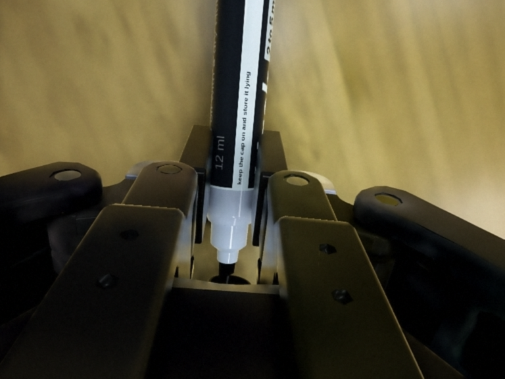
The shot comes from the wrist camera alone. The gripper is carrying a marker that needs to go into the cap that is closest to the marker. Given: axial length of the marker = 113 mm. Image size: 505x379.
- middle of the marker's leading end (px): (223, 279)
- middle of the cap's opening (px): (230, 283)
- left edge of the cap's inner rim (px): (210, 280)
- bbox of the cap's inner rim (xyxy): [211, 275, 248, 291]
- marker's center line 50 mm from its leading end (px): (233, 130)
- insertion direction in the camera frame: [-0.14, 0.98, 0.15]
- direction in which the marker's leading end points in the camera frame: [-0.08, 0.98, 0.17]
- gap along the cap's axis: 1.0 mm
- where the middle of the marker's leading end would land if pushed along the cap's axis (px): (222, 281)
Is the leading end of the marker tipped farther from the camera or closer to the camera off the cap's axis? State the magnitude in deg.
farther, 1 degree
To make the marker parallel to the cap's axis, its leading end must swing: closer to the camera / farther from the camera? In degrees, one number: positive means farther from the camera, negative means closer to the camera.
-1
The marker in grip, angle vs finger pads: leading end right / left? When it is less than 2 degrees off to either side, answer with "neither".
neither
